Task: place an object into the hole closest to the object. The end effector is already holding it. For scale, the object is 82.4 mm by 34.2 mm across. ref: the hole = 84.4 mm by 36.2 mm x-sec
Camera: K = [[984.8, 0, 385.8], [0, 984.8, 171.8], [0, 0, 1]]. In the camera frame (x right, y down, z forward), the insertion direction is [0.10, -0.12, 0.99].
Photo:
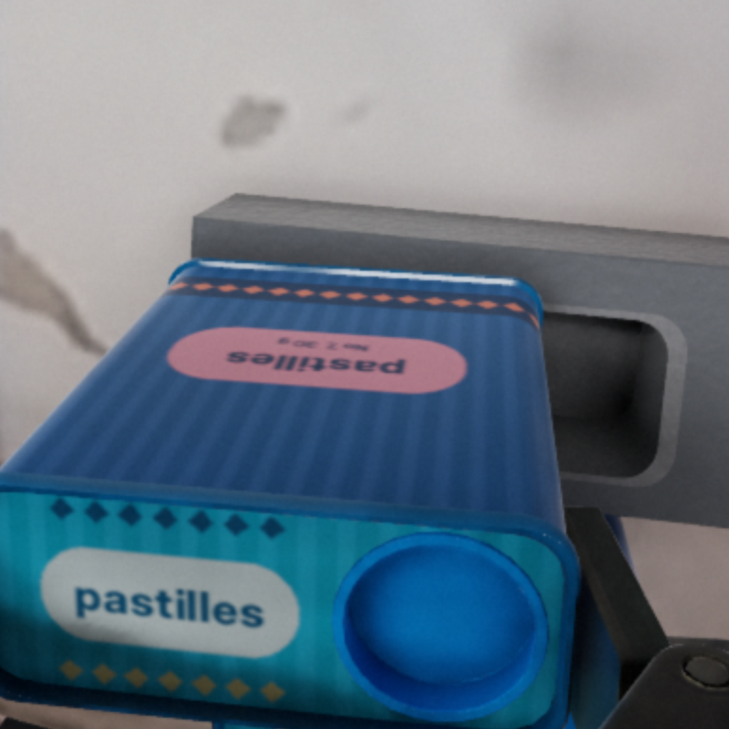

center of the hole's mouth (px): (470, 383)
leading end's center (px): (352, 338)
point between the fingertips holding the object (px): (282, 525)
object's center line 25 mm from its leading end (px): (335, 388)
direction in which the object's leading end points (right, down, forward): [0.10, -0.23, 0.97]
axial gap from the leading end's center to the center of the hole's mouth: 4 mm
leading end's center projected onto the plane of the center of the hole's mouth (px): (354, 334)
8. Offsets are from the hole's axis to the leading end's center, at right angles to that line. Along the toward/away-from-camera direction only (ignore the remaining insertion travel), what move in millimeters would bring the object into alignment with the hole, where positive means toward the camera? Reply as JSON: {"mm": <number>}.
{"mm": -4}
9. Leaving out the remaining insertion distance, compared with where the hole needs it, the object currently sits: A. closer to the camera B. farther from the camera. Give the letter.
A
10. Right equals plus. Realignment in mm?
28 mm
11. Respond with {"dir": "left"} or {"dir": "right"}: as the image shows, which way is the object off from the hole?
{"dir": "left"}
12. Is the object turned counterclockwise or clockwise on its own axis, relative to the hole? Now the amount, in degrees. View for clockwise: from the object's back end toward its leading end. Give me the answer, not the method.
2 degrees counterclockwise
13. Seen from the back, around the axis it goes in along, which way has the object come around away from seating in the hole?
Counterclockwise
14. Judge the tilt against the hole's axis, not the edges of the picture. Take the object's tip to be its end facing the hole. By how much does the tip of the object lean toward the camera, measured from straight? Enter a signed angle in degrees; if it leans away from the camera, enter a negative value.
6°
